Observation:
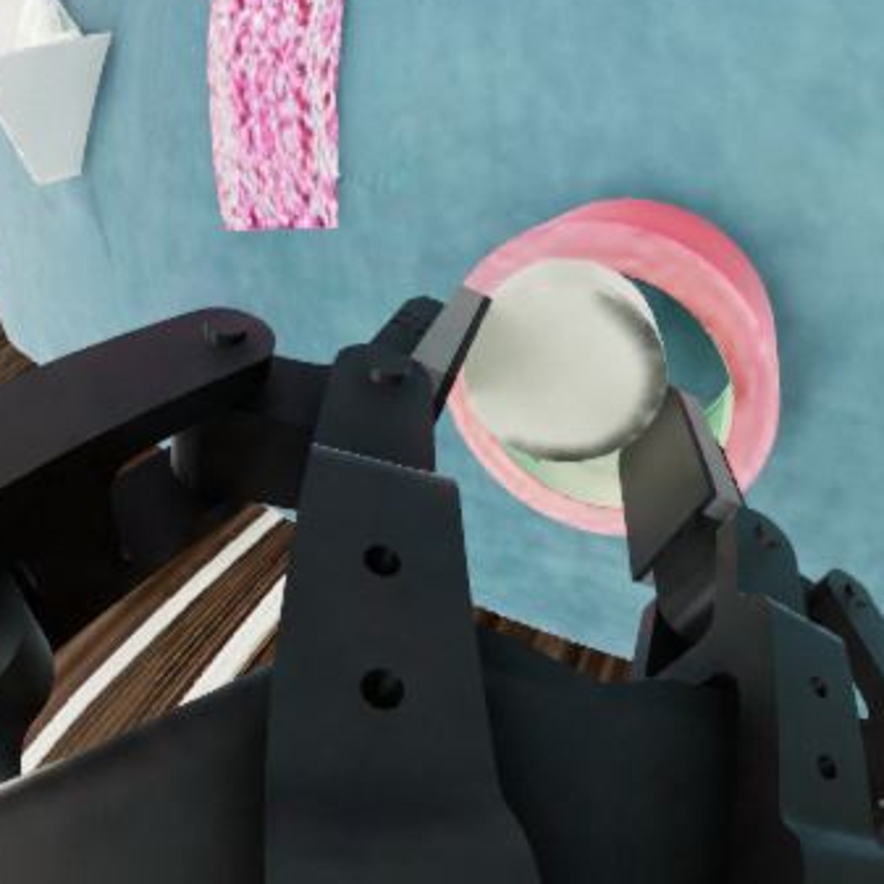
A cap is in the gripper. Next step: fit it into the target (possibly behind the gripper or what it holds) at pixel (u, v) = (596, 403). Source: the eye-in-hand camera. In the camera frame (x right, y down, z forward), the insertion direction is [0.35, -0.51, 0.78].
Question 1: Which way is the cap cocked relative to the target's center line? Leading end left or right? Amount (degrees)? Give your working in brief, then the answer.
Leading end at (567, 343)
10 mm back along its center line: (566, 363)
If it were straight, that would be at (552, 361)
The difference has a component of 13.6 px right
At about 4.56 px/mm, that's 13.6 / 4.56 = 3.0 mm
Its tail end leans asin(3.0 / 10) = 17° that way, so its leading end points left
=> 17° left
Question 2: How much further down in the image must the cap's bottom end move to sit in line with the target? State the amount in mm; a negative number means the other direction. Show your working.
Leading end at (567, 343), target at (596, 403)
Gap along the axis ≈ 17.8 mm
Pushed straight in, it lands at (589, 317)
Its miss has a component of 84.1 px up in the image
Scale that way ≈ 3.38 px/mm
Offset = 84.1 / 3.38 = 24.9 mm
=> 24.9
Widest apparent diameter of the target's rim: 270 px
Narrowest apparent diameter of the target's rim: 227 px
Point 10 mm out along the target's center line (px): (585, 421)
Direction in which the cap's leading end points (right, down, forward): [0.06, -0.56, 0.83]
